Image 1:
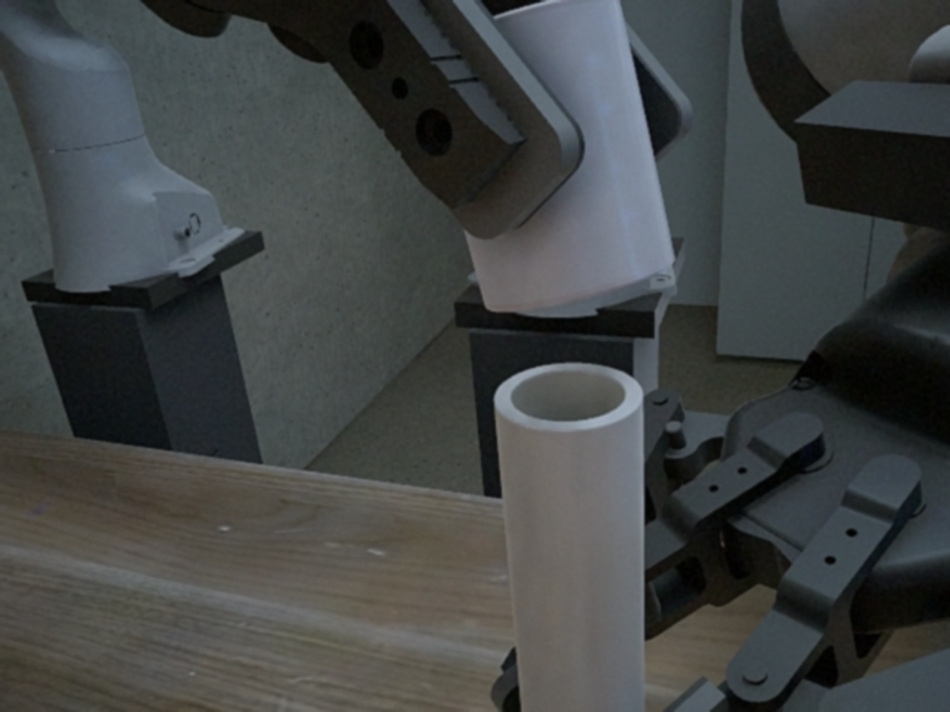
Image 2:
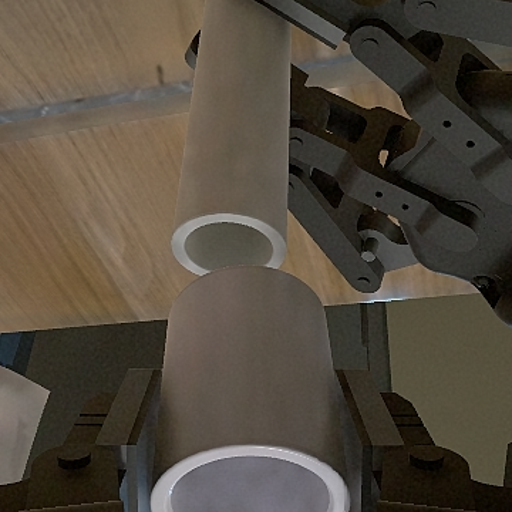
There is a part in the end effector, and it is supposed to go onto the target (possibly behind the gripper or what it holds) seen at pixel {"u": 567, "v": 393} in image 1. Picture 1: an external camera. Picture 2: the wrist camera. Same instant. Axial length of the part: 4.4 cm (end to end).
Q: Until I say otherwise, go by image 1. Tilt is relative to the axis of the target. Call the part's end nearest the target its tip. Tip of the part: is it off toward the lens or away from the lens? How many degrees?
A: Toward the lens, 11°

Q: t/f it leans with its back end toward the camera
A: false

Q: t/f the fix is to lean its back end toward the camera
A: true

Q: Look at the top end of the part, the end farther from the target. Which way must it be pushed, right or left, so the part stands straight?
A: Right

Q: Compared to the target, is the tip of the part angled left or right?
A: Right.

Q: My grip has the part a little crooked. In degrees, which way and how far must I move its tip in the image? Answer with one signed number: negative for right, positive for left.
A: 11°

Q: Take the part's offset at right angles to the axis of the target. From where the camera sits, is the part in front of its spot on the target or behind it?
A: behind

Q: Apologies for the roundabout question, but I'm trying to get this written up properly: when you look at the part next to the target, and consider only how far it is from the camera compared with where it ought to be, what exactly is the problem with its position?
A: It's too far from the camera

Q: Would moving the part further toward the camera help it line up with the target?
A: Yes

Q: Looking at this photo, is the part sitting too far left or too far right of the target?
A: It's sitting too far right.

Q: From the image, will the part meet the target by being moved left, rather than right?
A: Yes

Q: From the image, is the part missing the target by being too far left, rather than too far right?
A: No
